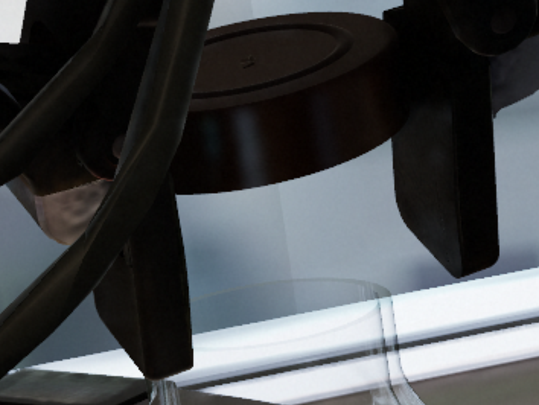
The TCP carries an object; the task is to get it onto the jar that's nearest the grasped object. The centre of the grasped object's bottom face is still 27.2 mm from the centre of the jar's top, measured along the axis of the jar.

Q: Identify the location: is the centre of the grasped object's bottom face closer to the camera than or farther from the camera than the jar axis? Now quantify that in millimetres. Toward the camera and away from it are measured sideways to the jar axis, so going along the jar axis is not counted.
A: closer, 4.7 mm
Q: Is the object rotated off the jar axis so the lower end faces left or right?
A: right
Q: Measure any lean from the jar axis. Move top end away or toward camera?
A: away
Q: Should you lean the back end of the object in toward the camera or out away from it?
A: away
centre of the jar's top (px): (264, 313)
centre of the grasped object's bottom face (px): (262, 140)
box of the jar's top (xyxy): [138, 278, 392, 351]
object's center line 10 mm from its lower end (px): (249, 75)
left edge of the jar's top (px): (136, 332)
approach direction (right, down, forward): [0.14, 0.95, 0.28]
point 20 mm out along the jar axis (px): (245, 184)
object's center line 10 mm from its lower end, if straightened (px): (252, 73)
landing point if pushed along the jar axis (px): (288, 318)
